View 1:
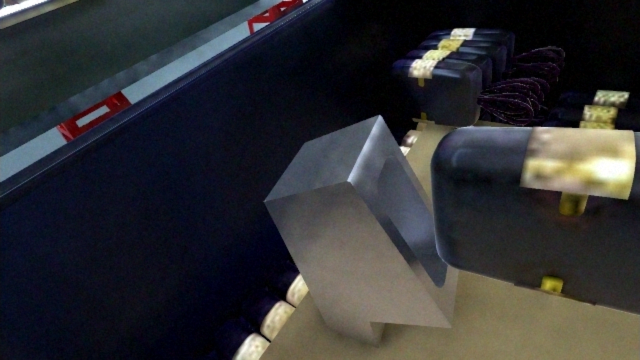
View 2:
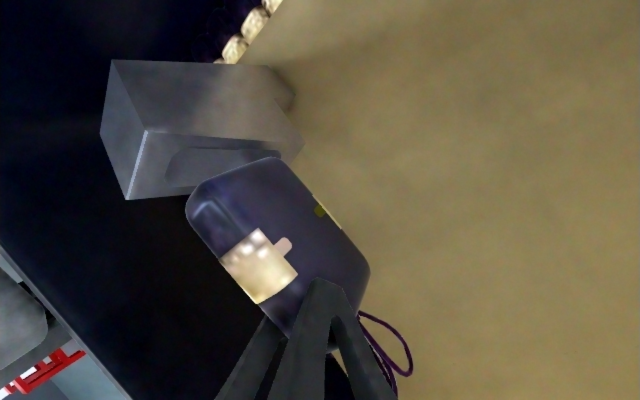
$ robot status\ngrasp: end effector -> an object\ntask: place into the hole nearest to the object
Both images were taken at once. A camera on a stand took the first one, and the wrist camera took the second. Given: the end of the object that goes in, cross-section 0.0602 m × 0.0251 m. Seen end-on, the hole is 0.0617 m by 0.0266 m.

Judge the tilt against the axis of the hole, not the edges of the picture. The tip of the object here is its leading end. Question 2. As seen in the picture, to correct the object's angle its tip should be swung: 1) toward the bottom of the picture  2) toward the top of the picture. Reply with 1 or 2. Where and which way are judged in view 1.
1
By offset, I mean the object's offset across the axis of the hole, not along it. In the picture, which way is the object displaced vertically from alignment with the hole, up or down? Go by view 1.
Up
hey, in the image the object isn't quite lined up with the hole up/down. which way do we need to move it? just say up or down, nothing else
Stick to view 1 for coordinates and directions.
down
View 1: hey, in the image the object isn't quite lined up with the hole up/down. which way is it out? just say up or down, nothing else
up
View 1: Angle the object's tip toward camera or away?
away
